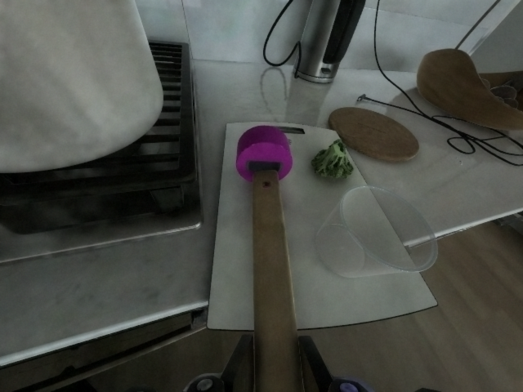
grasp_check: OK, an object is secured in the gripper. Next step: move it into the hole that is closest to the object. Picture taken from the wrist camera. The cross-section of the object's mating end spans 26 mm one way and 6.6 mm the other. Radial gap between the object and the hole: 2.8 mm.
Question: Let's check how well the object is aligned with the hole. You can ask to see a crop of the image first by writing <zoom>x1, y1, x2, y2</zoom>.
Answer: <zoom>190, 110, 340, 260</zoom>
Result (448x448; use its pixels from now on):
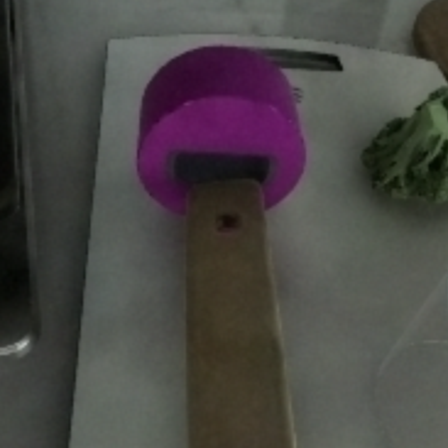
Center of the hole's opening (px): (221, 169)
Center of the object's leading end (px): (223, 184)
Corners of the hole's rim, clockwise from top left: (174, 152), (272, 157), (264, 184), (172, 179)
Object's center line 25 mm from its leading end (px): (227, 242)
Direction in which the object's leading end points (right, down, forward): [-0.03, -0.81, 0.59]
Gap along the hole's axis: 0 mm
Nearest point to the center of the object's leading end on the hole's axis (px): (221, 169)
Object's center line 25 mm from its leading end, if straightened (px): (227, 242)

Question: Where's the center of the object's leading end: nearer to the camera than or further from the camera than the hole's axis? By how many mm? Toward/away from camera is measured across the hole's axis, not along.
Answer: 7 mm further

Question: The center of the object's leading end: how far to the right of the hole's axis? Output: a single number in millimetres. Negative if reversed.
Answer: 0

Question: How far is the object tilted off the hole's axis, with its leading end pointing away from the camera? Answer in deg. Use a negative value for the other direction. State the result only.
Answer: +1

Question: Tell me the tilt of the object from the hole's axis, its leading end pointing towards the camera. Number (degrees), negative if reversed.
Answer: -1

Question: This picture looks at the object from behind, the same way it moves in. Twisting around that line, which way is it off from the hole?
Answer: Counterclockwise.

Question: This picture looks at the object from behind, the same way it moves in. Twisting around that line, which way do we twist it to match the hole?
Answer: Clockwise.
